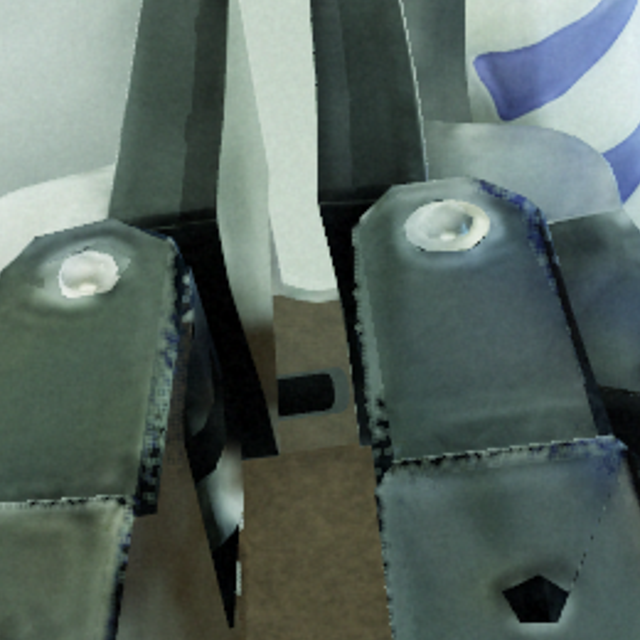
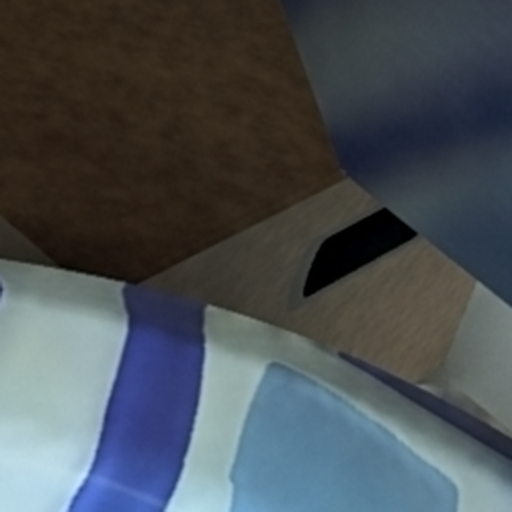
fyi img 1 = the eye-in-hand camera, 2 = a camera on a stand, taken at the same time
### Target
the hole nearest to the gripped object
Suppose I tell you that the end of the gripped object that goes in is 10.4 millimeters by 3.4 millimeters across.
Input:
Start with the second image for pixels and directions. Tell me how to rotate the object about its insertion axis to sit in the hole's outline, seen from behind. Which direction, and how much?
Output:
Counterclockwise, 11 degrees

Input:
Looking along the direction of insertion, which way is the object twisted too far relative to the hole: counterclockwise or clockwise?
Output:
clockwise

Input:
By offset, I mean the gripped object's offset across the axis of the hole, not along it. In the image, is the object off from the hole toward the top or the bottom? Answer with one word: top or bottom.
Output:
bottom

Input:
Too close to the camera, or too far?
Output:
Too close.

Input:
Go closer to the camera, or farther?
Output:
Farther.

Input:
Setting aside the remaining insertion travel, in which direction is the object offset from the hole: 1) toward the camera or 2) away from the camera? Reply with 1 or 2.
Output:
1
